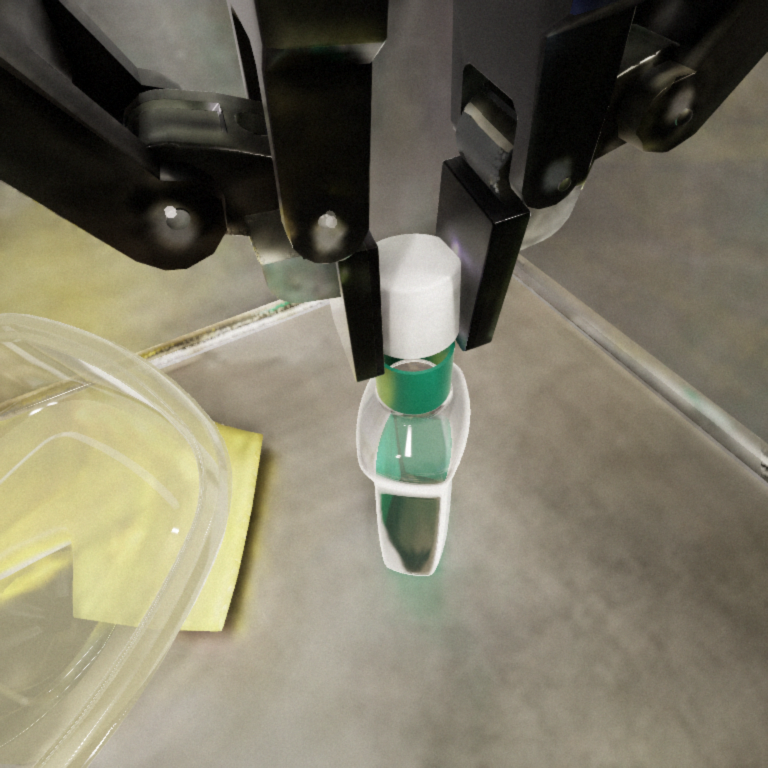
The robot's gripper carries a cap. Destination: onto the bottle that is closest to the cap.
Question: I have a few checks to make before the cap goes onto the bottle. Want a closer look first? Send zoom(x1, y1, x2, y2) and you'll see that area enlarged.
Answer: zoom(310, 220, 490, 400)
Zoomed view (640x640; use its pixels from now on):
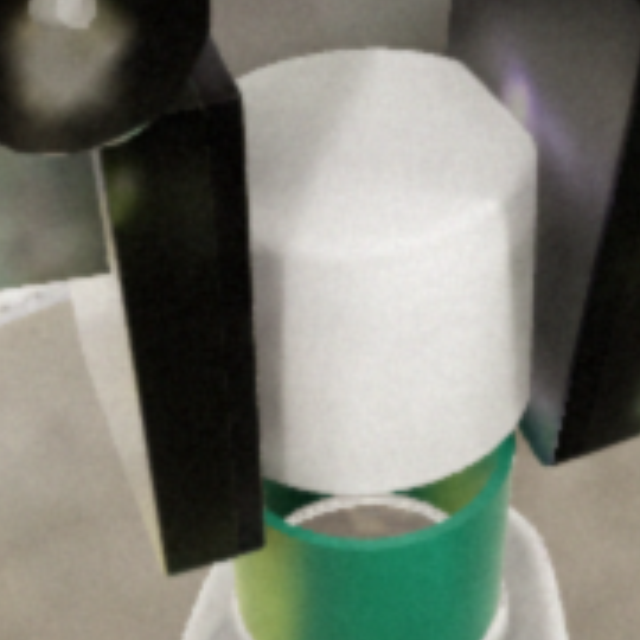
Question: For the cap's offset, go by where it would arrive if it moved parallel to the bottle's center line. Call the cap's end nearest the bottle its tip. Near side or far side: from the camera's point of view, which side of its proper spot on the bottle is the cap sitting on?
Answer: Far side
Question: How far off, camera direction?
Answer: 4.2 mm too far from the camera.
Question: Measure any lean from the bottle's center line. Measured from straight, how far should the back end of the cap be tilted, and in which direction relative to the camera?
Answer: 4.1°, toward the camera
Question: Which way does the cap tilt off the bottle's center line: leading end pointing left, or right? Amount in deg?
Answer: 2.6° right
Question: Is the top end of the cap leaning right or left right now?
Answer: Left
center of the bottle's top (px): [364, 434]
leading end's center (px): [364, 380]
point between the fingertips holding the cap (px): [352, 380]
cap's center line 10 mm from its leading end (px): [355, 259]
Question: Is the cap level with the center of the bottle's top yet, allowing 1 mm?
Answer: yes
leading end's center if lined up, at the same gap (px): [364, 424]
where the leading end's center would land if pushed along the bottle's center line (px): [364, 390]
